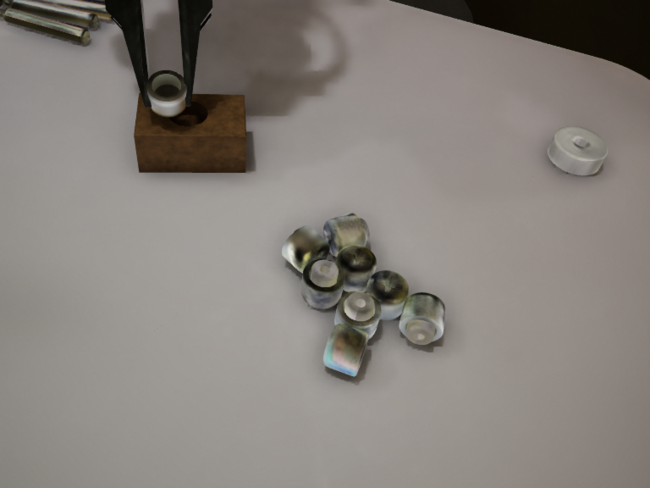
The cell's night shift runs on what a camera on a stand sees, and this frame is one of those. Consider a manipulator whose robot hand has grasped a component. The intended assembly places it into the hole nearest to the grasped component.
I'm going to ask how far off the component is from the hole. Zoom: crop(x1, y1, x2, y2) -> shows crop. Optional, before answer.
crop(130, 50, 250, 170)
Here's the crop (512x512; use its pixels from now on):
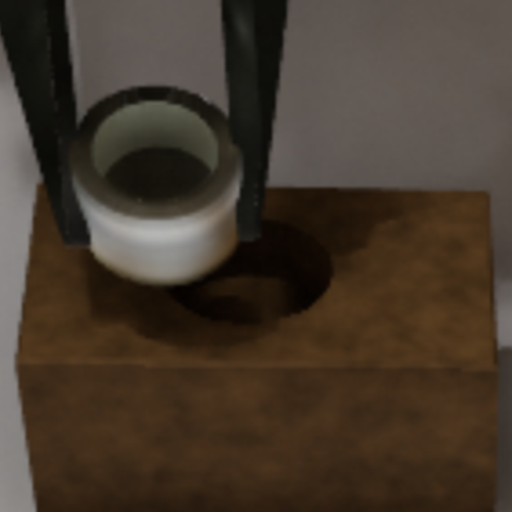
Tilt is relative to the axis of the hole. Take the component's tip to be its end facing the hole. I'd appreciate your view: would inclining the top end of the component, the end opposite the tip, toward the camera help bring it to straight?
No
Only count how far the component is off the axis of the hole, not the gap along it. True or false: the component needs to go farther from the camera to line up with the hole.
True
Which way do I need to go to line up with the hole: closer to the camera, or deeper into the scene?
Deeper into the scene.
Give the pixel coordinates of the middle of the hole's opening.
(246, 269)
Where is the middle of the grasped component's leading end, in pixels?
(164, 229)
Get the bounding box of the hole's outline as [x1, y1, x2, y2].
[160, 218, 332, 323]
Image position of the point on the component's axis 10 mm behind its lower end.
(156, 162)
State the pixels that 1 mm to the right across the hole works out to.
10.8
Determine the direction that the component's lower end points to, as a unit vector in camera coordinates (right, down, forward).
[-0.15, 0.40, 0.90]
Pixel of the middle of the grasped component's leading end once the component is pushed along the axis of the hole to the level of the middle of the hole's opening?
(169, 283)
